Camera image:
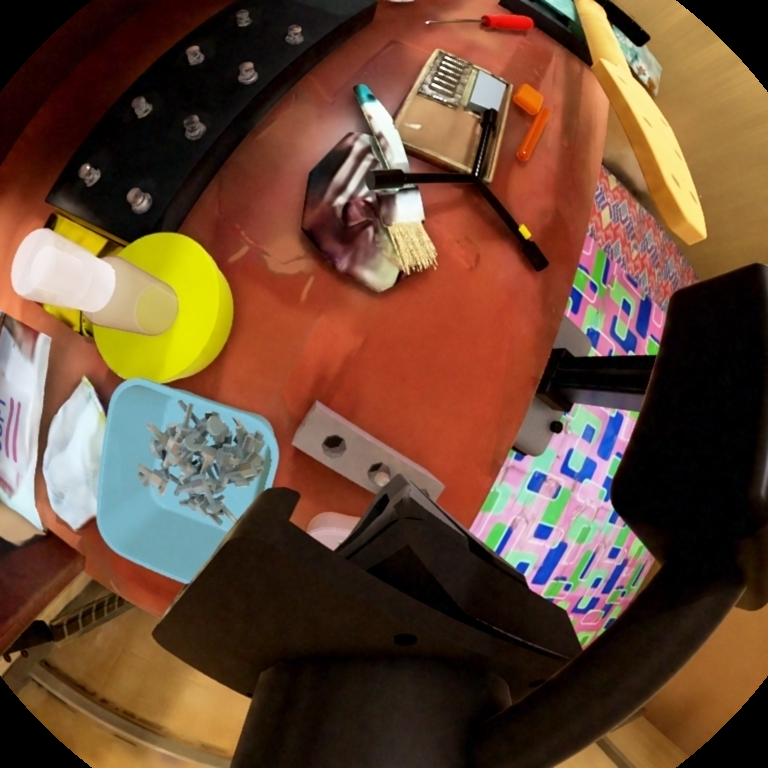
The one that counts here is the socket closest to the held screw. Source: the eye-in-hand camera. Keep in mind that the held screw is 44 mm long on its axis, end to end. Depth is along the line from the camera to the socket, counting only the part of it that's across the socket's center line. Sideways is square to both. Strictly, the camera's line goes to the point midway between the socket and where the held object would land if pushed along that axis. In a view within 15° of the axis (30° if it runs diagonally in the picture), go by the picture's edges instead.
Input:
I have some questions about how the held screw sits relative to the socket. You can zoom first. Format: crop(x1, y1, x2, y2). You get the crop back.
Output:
crop(320, 430, 420, 530)
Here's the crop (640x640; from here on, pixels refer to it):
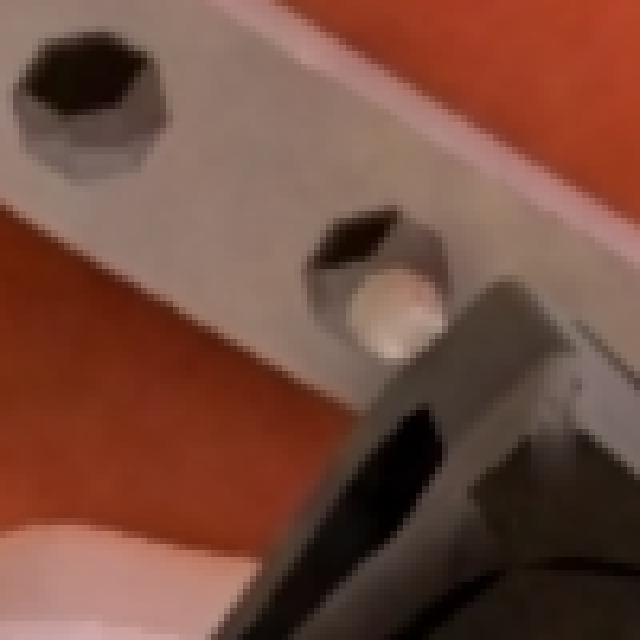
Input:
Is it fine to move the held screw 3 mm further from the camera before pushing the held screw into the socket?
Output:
No. Swing the held screw's rear end 5° to the left and 6° further from the camera, pivoting on its leading end. Then make that move, and guide it straight in.
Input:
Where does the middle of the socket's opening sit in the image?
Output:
[377, 280]
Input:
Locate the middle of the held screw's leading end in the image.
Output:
[392, 310]
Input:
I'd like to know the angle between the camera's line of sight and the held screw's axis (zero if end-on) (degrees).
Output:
17
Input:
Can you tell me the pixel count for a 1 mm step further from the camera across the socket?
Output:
10.1
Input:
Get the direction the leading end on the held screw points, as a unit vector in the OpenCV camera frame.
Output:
[-0.22, 0.08, 0.97]
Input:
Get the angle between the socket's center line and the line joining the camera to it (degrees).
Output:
21
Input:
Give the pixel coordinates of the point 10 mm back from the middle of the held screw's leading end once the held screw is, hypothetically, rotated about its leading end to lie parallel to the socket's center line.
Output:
[416, 350]
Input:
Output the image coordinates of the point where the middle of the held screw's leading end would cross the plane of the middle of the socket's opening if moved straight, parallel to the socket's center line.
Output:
[361, 259]
